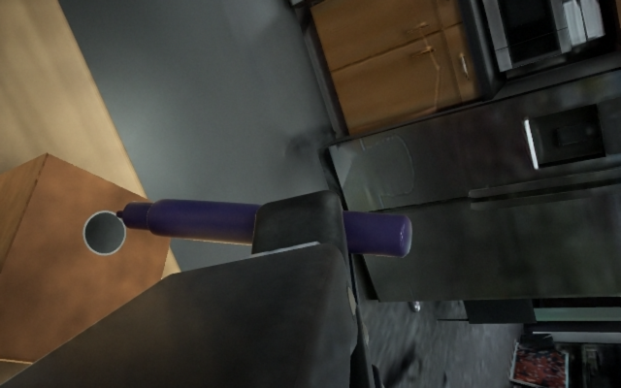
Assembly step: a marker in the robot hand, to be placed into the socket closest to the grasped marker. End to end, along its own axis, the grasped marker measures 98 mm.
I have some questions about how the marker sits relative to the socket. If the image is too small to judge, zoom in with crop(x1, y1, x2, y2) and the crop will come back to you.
crop(30, 120, 230, 320)
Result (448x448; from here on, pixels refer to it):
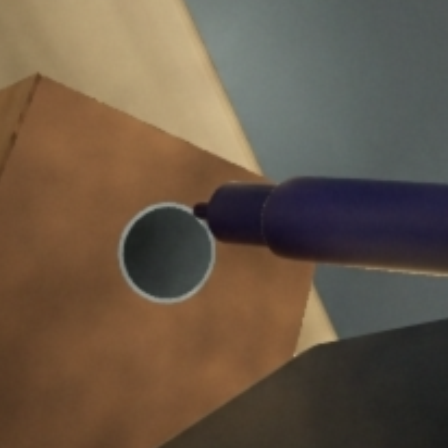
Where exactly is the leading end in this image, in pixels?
(195, 210)
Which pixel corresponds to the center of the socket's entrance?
(169, 252)
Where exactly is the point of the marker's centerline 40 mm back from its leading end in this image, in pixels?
(411, 228)
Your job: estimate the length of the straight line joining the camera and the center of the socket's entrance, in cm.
17.1 cm
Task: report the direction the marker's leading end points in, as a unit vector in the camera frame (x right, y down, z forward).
[-0.90, -0.04, 0.42]
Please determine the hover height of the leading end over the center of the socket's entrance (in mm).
11.9 mm
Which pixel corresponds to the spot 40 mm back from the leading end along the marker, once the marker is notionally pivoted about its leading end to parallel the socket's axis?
(374, 163)
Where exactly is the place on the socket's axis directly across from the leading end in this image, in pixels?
(212, 242)
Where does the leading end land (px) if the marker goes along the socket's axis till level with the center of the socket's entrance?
(152, 221)
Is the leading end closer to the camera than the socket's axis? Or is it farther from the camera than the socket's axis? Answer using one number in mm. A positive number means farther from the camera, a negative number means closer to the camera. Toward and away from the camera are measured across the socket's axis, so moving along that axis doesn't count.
-1.3
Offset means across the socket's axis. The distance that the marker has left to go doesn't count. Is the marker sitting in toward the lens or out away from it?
in
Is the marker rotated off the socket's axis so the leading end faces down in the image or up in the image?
Up
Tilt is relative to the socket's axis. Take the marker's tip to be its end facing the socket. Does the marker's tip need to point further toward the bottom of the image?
Yes
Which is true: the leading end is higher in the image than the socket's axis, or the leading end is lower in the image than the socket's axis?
Higher
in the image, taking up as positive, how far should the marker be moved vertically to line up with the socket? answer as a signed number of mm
-5.4 mm
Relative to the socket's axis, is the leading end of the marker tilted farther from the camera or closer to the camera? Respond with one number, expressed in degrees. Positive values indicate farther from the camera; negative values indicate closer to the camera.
-7
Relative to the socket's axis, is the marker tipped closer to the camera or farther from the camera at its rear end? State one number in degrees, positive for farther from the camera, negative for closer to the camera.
7
